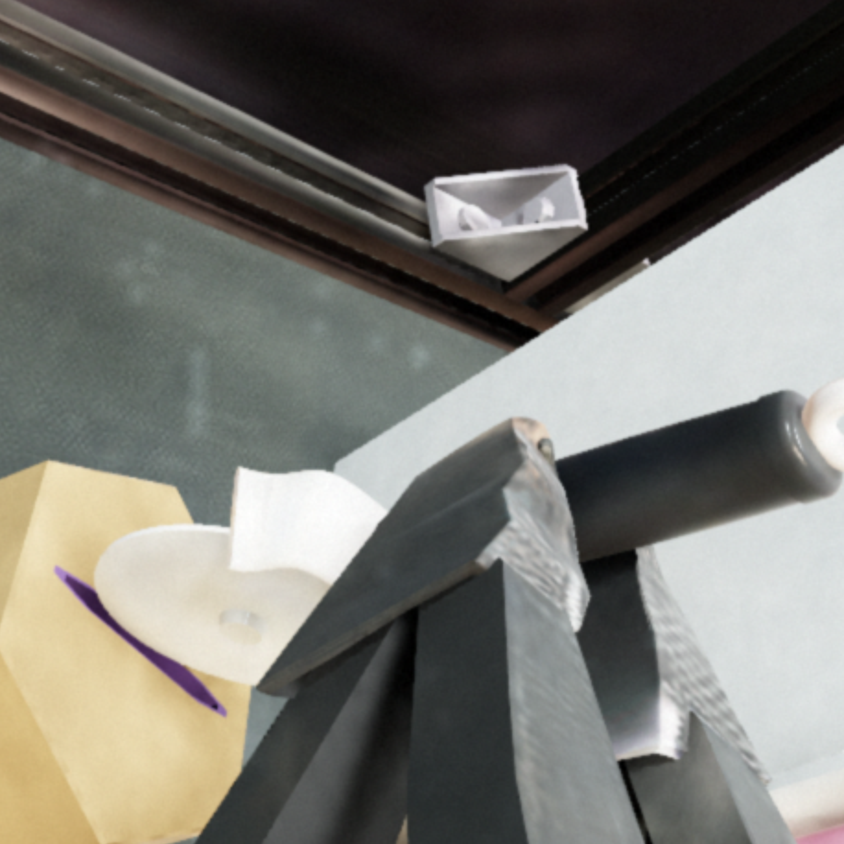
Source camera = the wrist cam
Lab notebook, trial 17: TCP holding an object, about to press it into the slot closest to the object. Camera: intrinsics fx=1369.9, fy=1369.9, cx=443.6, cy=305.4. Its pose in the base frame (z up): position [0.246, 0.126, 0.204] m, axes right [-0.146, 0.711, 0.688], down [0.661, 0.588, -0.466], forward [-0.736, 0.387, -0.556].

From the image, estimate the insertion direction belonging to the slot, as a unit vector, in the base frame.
[0.13, -0.30, -0.95]
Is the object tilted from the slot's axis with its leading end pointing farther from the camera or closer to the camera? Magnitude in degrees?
Farther, 15 degrees
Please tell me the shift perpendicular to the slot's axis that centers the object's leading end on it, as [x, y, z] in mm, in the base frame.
[-1.2, 1.8, -0.7]
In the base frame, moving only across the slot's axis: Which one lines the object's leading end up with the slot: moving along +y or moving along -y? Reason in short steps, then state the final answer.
Move down in the image ≈ 0.6 mm, along [0.69, 0.71, -0.13]
Move farther from the camera ≈ 2.2 mm, along [-0.71, 0.64, -0.30]
y: 0.6 × 0.71 + 2.2 × 0.64 = 1.8 mm
Answer: +y
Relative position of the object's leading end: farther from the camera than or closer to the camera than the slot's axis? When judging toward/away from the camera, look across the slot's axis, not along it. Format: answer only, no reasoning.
Closer
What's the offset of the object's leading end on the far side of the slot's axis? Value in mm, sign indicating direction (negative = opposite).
-2.2
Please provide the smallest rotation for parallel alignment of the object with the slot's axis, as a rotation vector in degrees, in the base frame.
[-9, -12, 3]
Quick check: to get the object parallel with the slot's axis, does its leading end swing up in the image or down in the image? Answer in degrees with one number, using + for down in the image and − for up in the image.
2
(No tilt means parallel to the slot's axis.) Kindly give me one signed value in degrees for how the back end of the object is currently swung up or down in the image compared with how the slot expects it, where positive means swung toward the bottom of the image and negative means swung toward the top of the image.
+2°
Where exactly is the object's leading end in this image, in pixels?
[145, 641]
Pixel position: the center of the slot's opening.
[145, 645]
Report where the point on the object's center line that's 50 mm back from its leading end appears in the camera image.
[406, 568]
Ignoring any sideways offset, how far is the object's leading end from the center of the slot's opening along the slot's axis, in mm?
1.7 mm
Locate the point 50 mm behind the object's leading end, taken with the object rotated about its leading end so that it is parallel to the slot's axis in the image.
[450, 537]
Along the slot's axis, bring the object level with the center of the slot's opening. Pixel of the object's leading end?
[136, 644]
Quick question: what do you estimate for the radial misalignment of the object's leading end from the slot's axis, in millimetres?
2.3 mm
